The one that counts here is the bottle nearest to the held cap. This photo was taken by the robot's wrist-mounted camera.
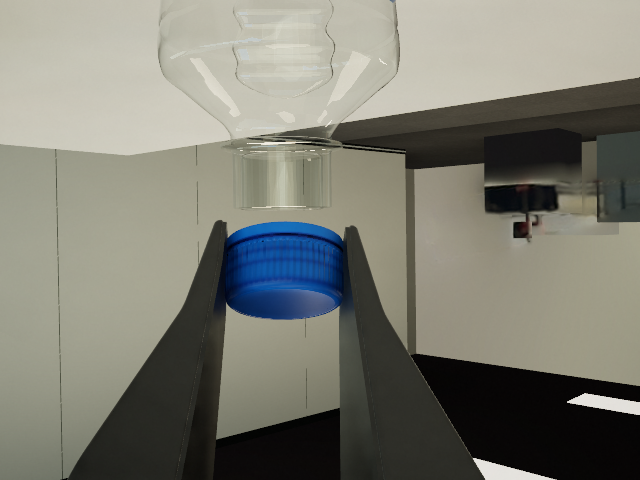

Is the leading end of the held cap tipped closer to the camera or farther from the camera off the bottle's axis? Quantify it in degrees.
farther, 24°
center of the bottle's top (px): (282, 209)
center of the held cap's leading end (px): (284, 245)
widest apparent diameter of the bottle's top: 99 px
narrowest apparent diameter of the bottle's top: 3 px
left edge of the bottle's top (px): (232, 209)
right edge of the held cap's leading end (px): (343, 245)
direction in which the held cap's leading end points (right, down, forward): [-0.03, -0.92, 0.39]
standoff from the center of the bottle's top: 9.9 mm
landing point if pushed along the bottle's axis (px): (283, 209)
